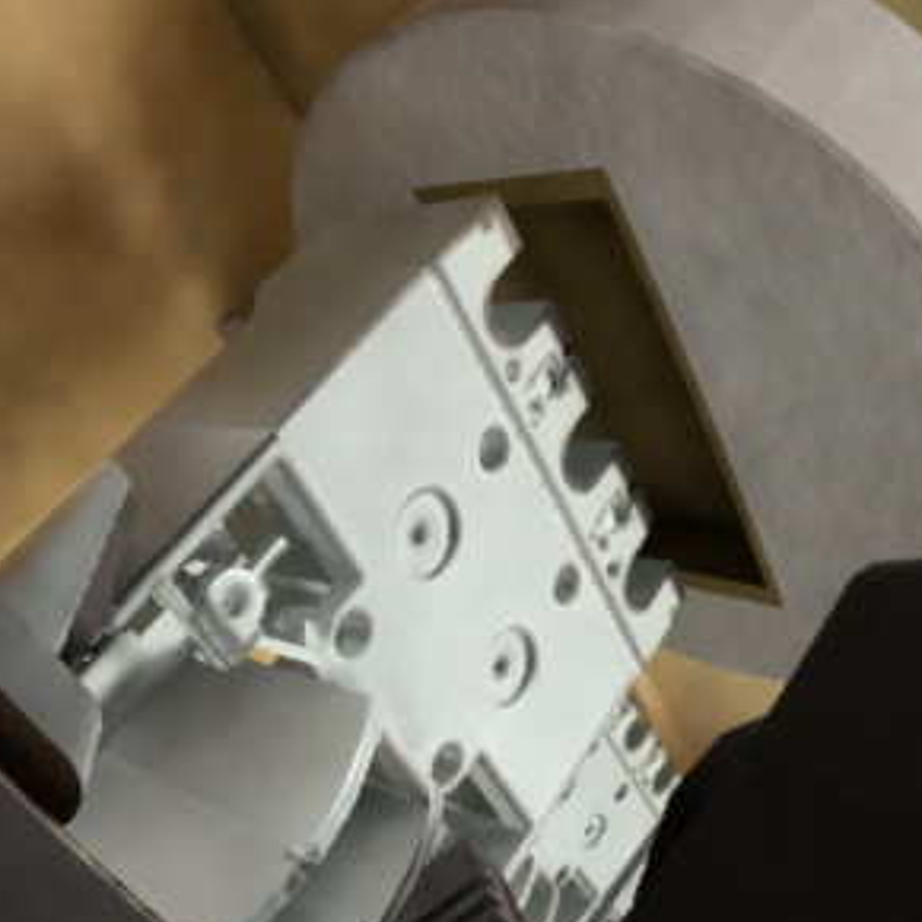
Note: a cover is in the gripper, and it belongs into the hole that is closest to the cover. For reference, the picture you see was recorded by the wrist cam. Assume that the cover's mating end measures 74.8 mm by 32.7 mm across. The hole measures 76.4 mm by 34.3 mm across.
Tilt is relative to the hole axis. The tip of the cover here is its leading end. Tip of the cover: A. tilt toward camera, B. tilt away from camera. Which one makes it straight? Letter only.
A
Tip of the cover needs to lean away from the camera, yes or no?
No
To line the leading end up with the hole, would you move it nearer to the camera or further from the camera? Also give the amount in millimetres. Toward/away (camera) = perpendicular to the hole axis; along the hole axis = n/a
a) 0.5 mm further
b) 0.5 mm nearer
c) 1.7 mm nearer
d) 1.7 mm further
d
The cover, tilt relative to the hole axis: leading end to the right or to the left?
Left
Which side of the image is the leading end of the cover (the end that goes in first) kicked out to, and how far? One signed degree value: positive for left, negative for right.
3°
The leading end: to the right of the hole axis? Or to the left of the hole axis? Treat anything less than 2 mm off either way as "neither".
Left
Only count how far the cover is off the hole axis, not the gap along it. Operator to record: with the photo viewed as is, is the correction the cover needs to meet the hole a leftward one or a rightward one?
Rightward
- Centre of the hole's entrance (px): (612, 409)
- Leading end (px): (517, 417)
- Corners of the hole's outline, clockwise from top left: (433, 212), (605, 198), (768, 588), (612, 556)
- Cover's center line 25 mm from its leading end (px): (428, 533)
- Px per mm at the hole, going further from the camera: 3.6
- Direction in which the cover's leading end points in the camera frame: [0.60, -0.59, 0.54]
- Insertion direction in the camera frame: [0.66, -0.60, 0.45]
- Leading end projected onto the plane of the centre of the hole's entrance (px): (564, 361)
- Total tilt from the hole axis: 6°
